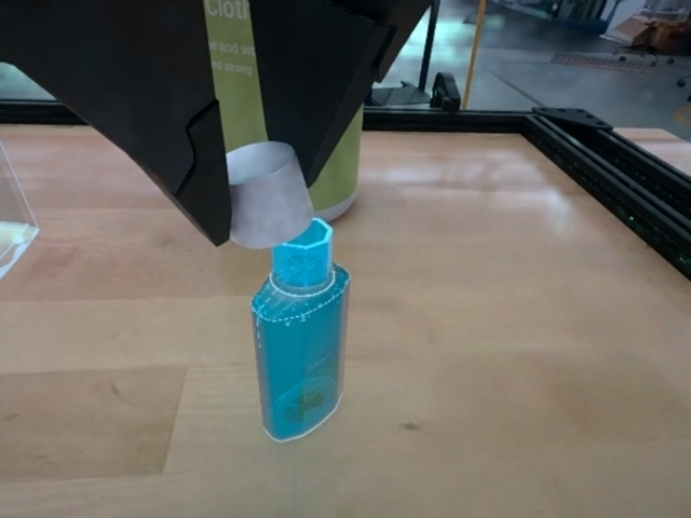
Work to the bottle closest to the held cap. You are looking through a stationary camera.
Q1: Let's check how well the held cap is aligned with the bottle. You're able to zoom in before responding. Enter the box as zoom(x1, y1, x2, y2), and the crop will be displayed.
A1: zoom(180, 140, 370, 330)
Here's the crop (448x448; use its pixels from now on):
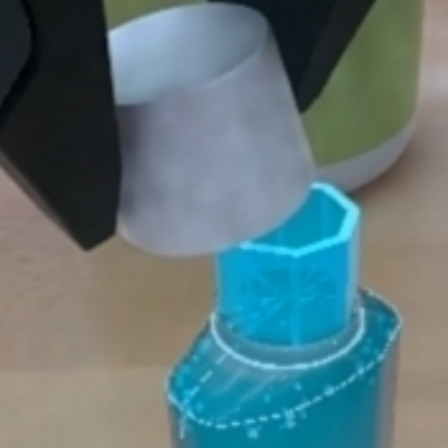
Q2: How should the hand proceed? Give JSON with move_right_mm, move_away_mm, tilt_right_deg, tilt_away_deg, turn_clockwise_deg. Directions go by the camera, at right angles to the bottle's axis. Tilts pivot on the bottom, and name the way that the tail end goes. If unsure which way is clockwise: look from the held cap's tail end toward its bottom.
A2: {"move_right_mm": 8.2, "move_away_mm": 6.7, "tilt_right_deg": 14, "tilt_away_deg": 1, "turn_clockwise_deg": 0}
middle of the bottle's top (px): (287, 214)
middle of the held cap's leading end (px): (217, 194)
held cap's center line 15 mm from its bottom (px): (175, 76)
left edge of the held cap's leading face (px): (118, 217)
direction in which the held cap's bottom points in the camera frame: [0.19, 0.77, 0.62]
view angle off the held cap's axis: 59°
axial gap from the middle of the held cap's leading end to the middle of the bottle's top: 7.3 mm
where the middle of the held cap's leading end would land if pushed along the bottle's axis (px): (220, 247)
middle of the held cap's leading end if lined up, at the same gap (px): (287, 163)
